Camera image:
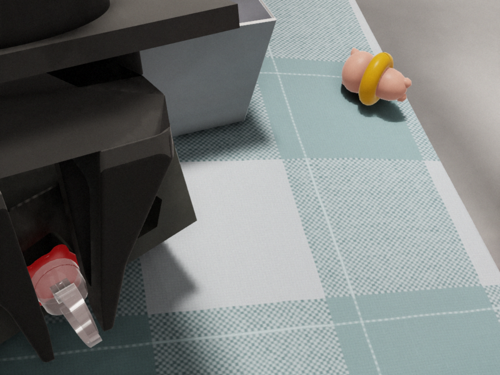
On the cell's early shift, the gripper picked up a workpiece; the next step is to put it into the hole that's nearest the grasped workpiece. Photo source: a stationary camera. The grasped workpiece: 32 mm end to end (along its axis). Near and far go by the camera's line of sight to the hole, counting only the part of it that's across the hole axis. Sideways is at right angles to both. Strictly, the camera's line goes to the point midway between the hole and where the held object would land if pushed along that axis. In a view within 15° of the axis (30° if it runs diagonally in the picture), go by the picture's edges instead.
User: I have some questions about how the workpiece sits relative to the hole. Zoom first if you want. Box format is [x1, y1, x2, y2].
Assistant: [0, 200, 170, 370]
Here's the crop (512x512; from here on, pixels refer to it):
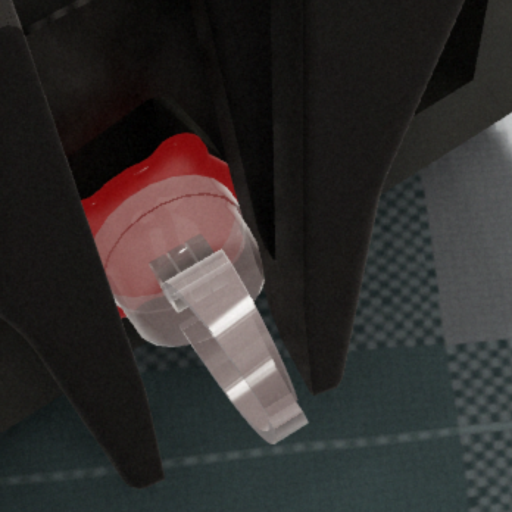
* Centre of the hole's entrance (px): (139, 205)
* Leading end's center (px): (149, 218)
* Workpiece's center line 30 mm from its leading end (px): (275, 401)
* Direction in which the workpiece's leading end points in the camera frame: [-0.59, -0.54, 0.59]
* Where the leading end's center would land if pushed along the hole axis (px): (136, 206)
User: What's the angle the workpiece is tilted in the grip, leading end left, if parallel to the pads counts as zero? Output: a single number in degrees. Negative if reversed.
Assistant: 8
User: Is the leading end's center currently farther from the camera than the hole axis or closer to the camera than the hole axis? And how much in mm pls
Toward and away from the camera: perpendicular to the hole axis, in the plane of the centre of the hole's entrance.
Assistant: Closer, 0.1 mm
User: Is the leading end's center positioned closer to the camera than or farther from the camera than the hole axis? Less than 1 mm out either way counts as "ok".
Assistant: ok
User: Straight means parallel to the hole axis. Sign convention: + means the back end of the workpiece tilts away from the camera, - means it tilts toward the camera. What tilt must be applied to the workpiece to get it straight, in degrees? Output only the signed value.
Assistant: -13
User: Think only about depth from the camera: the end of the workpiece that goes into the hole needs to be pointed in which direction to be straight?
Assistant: Away from the camera
